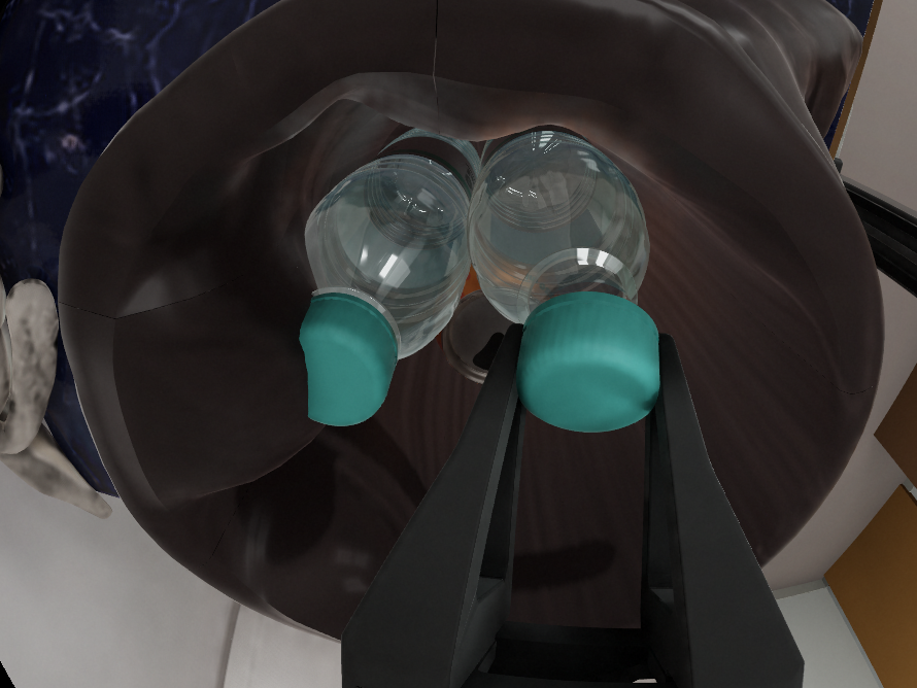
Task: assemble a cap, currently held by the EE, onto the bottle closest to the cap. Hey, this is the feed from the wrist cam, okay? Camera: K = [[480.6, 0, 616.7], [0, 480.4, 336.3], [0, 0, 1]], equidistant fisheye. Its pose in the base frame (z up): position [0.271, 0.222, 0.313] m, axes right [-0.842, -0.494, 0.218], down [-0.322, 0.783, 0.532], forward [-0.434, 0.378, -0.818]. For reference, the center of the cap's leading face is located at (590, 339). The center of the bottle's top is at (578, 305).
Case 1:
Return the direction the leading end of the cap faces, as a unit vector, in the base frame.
[-0.05, -0.35, -0.94]
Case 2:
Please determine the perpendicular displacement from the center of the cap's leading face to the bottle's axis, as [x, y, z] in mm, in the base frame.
[-0.1, 0.4, 0.0]
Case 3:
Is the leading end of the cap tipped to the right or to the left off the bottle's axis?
right
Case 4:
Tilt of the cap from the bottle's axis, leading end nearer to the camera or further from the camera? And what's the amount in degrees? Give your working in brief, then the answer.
Leading end at (590, 339)
10 mm back along its center line: (588, 374)
If it were straight, that would be at (598, 365)
The difference has a component of 8.1 px further from the camera
At about 3.67 px/mm, that's 8.1 / 3.67 = 2.2 mm
Its back end leans asin(2.2 / 10) = 13° that way, so its leading end points nearer to the camera
=> 13 degrees nearer
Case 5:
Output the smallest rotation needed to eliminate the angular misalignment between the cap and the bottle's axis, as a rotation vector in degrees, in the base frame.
[20, -3, 0]
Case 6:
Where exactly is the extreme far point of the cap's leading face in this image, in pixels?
(606, 379)
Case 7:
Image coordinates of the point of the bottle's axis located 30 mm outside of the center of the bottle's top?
(600, 374)
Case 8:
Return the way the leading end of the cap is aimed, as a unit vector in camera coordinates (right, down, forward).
[0.01, -0.76, 0.65]
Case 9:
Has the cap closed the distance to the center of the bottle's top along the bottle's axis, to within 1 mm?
no
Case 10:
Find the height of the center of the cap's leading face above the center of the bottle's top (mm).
17.1
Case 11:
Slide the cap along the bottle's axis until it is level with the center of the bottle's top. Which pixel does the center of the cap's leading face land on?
(579, 304)
